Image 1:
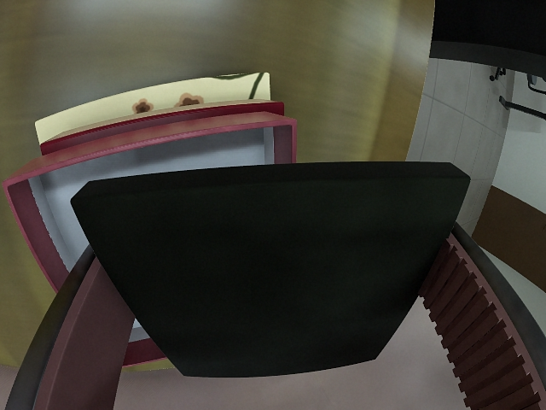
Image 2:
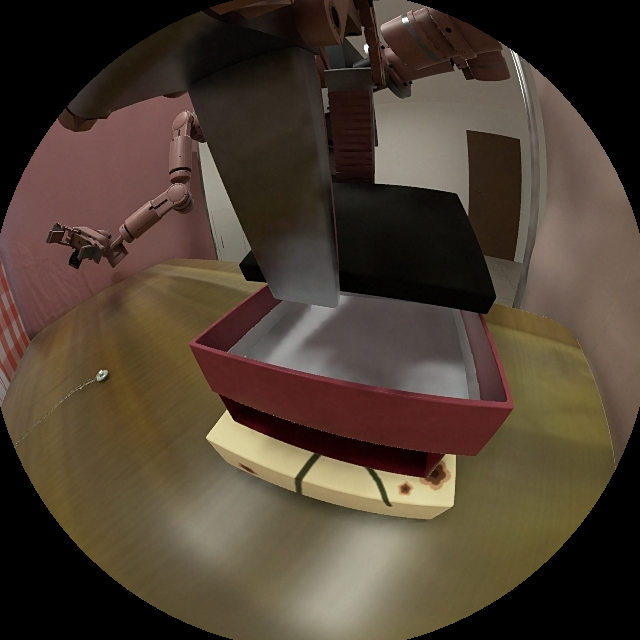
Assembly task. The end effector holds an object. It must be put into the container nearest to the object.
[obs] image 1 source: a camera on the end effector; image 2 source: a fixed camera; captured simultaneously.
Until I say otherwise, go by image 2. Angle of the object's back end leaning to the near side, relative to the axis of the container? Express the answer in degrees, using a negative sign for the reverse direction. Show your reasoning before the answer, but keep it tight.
If it were straight, the object would be seen about 81° from end-on
It's seen about 60° from end-on
Its back end leans 81 - 60 = 21° to the near side, so its leading end points to the far side
Final answer: +21
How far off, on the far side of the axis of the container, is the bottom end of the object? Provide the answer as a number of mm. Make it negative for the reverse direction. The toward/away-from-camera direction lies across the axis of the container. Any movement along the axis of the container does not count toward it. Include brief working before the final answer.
Image 2: leading end at (375, 229), container at (360, 296)
Image 1: leading end at (279, 302), container at (176, 280)
Let g be the gap along the axis, d the offset away from image 2's camera, and s the offset to the right in image 2
s ≈ 5.9 mm
In image 2 it looks 27.8 mm out along the axis: 0.9 g + 0.43 d - 0.02 s = 27.8
In image 1 it looks 25.6 mm across the axis (right is positive): 0.96 d + 0.3 s = 25.6
Solving: g = 19.2 mm, d = 24.8 mm
Final answer: +24.8
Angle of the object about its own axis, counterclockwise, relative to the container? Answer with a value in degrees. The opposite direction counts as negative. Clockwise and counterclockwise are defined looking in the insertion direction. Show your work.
Across its leading end, its midline runs from (287, 226) to (469, 243)
Matched to the container, that would run from (288, 225) to (469, 244)
So it's rolled about 1° counterclockwise
Final answer: +1
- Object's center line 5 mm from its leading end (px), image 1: (281, 317)
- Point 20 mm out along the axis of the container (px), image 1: (187, 332)
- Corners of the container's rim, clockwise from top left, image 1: (5, 185), (293, 123), (288, 318), (118, 367)
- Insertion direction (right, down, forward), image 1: [-0.42, -0.42, 0.80]
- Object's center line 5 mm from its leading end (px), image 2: (375, 219)
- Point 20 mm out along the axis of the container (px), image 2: (358, 238)
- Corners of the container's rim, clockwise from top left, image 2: (192, 342), (302, 260), (458, 271), (509, 403)
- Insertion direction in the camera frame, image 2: [0.09, 0.85, 0.51]
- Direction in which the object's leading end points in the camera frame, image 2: [0.15, 0.61, 0.78]
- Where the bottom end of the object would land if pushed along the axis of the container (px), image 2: (375, 272)
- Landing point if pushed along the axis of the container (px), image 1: (253, 261)
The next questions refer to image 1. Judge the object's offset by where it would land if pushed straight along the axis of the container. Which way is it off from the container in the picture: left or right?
Right
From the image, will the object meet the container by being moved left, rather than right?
Yes
